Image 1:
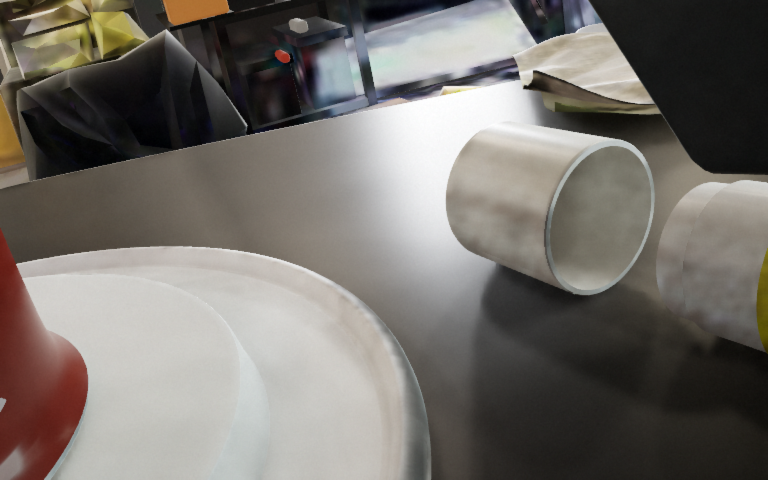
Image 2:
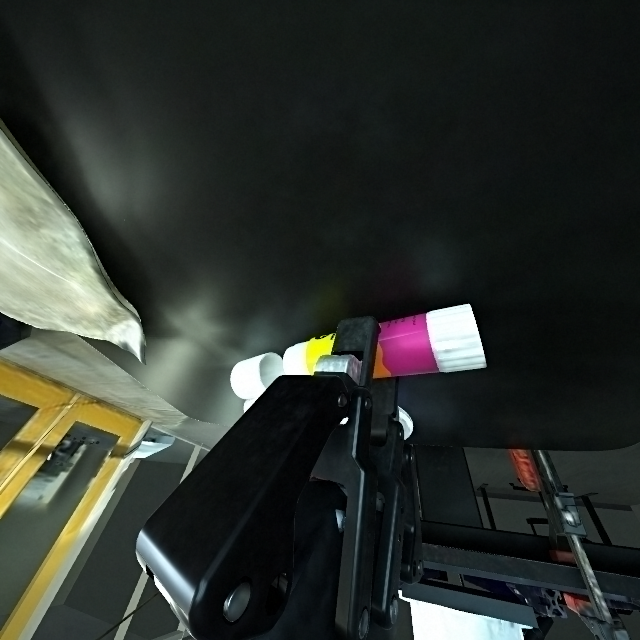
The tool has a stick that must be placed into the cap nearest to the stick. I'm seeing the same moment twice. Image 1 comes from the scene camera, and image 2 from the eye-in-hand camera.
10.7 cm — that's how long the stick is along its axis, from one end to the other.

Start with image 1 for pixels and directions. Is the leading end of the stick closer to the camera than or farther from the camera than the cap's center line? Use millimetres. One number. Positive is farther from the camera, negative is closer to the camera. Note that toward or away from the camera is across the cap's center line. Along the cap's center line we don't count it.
2.6
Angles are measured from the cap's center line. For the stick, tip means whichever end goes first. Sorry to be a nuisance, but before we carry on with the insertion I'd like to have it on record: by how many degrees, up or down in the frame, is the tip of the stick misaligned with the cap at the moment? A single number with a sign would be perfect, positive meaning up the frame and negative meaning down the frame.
-3°
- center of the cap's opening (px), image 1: (602, 219)
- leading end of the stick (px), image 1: (700, 250)
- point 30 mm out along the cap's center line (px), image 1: (748, 260)
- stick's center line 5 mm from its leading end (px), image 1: (726, 256)
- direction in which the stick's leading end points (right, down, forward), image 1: [-0.53, -0.19, 0.83]
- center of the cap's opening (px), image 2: (274, 372)
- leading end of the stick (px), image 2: (294, 363)
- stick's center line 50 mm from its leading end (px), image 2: (361, 353)
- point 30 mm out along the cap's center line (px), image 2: (307, 364)
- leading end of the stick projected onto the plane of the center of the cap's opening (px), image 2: (272, 369)
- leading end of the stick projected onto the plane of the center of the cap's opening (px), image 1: (610, 224)
